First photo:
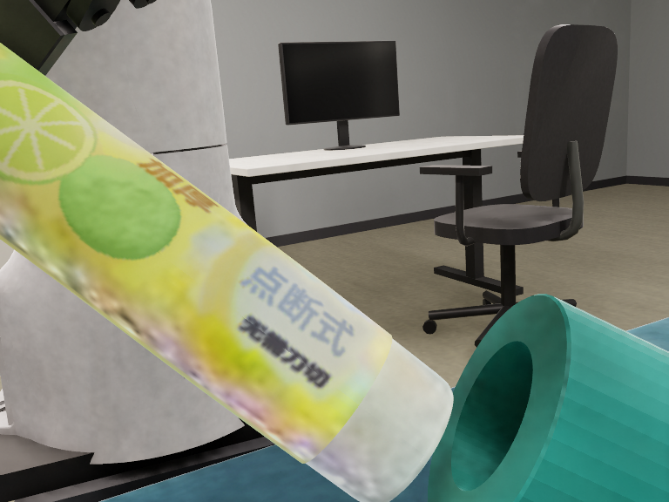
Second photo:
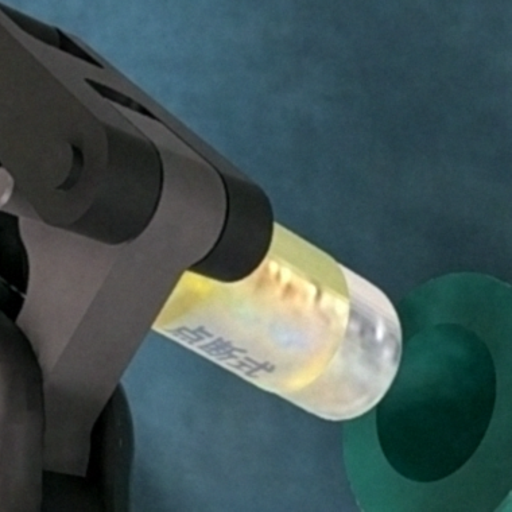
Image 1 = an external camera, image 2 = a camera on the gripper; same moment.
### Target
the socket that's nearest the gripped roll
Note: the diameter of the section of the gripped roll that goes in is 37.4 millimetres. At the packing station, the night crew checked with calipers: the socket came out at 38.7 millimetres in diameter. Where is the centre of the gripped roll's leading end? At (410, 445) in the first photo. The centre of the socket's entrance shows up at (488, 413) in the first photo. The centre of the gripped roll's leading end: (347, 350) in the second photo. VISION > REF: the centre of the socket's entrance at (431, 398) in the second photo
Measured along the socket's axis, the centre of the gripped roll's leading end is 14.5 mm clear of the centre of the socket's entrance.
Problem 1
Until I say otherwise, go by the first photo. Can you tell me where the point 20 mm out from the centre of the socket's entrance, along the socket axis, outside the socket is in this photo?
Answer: (416, 379)
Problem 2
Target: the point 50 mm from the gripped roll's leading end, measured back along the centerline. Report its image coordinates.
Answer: (246, 323)
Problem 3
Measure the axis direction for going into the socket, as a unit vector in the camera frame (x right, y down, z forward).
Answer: [0.90, 0.43, 0.04]
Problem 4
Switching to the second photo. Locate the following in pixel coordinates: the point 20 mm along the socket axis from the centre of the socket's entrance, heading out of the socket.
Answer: (361, 357)
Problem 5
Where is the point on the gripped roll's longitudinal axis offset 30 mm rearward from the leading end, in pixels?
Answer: (259, 300)
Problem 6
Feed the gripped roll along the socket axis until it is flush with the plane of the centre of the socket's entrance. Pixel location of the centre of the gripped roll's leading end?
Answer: (395, 377)
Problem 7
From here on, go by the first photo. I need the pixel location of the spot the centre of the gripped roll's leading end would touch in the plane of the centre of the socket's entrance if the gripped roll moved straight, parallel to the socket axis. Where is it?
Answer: (463, 469)
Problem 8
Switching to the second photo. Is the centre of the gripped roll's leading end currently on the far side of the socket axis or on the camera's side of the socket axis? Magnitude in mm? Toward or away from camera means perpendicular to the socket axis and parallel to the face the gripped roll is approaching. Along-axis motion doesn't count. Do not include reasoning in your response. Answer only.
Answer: far side, 15.1 mm
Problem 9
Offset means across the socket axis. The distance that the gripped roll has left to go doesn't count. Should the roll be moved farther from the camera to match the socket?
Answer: No
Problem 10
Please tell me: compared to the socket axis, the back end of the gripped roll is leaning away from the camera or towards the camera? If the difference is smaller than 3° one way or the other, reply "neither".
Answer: towards
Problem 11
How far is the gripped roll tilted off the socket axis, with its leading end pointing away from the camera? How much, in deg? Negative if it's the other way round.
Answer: 12
